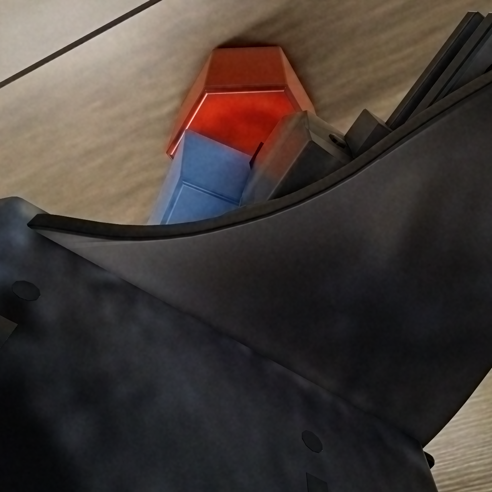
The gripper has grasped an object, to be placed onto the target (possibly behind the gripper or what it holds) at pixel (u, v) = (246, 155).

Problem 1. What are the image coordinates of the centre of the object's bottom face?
(225,212)

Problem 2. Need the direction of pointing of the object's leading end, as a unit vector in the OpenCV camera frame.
[-0.06, -0.45, 0.89]

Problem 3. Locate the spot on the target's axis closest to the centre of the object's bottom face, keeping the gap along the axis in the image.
(246,213)

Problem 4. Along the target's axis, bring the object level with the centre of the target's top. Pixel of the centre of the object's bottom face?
(229,154)

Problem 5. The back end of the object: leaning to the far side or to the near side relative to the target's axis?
Near side

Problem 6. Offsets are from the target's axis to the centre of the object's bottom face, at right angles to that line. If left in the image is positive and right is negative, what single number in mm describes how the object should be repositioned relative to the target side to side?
-5 mm

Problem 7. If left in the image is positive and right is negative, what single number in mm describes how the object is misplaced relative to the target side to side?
+5 mm

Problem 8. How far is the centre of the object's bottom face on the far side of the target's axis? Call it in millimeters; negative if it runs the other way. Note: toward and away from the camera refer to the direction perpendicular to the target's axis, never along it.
0
